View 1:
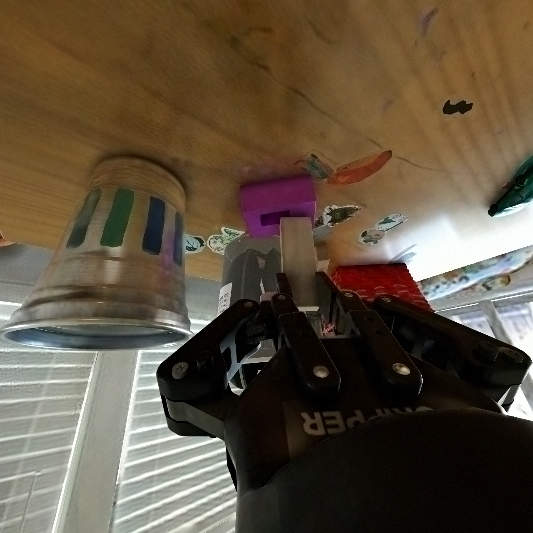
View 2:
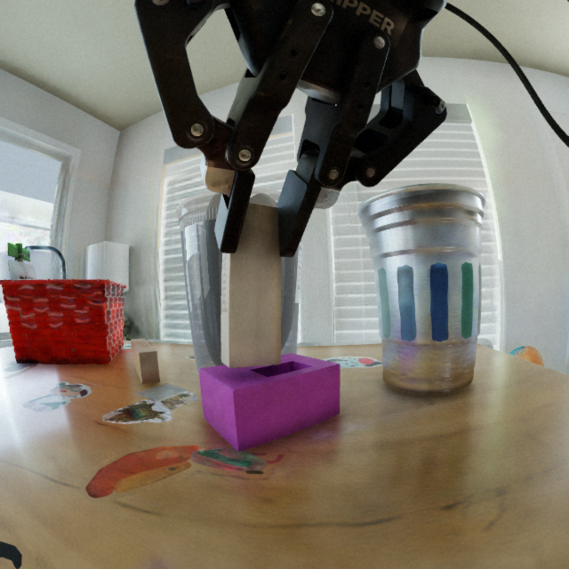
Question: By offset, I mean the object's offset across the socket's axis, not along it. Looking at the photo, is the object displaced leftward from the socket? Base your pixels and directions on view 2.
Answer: Yes
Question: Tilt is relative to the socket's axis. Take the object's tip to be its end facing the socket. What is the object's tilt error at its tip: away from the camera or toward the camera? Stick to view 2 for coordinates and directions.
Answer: The tip is off by 3° toward the camera.
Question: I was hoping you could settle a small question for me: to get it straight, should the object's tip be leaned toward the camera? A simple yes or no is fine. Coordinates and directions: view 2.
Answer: No
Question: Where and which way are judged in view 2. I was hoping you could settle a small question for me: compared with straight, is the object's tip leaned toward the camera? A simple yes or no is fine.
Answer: Yes
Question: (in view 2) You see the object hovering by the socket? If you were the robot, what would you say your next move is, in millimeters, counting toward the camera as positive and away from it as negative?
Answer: -6.3 mm
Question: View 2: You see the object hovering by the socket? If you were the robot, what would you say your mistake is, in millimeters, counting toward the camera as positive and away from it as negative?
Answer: +6.3 mm
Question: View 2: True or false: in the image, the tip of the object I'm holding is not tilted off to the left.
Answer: False
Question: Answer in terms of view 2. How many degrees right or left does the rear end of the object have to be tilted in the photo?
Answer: 2° left.
